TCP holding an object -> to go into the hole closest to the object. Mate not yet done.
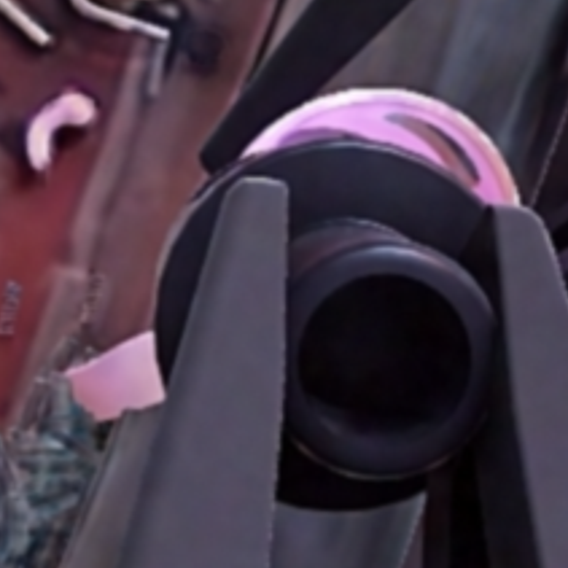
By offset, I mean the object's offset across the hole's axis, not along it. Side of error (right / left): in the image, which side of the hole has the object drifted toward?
Left

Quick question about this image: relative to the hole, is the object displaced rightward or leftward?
It's displaced leftward.

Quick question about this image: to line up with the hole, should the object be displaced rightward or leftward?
It should be displaced rightward.

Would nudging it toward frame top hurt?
No
